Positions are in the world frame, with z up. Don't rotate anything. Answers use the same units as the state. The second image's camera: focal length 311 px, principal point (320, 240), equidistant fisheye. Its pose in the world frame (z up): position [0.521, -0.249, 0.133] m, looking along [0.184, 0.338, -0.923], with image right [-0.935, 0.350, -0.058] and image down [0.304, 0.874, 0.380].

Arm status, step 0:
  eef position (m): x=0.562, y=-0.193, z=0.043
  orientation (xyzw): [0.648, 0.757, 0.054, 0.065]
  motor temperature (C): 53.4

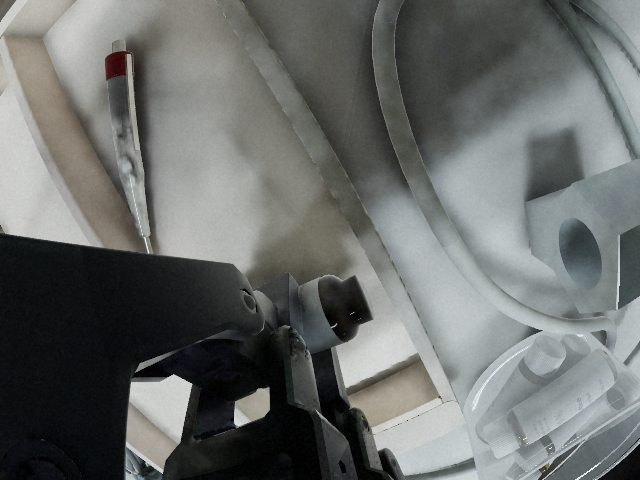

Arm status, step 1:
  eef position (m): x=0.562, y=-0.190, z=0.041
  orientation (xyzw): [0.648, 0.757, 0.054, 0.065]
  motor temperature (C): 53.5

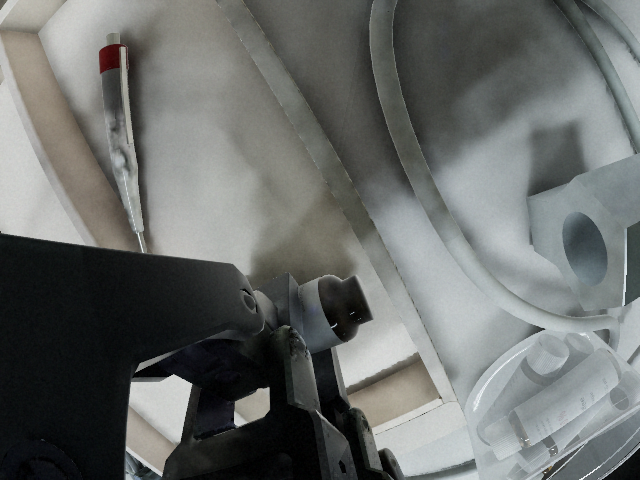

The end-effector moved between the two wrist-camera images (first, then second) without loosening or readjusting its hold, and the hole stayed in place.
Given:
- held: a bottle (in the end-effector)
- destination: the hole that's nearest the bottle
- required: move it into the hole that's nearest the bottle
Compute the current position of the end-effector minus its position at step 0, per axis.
x=0.000, y=0.003, z=-0.002
